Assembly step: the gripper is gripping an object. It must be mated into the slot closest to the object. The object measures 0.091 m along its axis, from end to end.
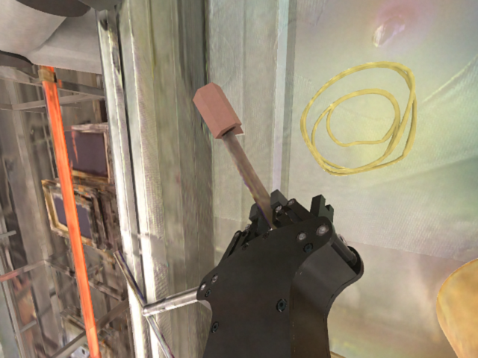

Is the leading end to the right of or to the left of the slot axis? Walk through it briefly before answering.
Leading end at [226, 134], slot at [228, 131]
Gap along the axis ≈ 0.6 mm
Pushed straight in, it lands at [226, 134]
Its miss has a component of 3.4 px to the left
Scale that way ≈ 1.16 px/mm
Offset = 3.4 / 1.16 = 2.9 mm
Answer: left
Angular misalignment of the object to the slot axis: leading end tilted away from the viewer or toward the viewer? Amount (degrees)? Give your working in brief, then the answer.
If it were straight, the object would be seen about 74° from end-on
It's seen about 65° from end-on
Its rear end leans 74 - 65 = 9° toward the viewer, so its leading end points away from the viewer
Answer: 9° away
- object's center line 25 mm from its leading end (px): [240, 158]
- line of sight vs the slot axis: 74°
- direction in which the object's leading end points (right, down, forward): [-0.48, -0.85, 0.22]
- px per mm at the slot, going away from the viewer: 0.3
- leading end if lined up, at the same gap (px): [228, 132]
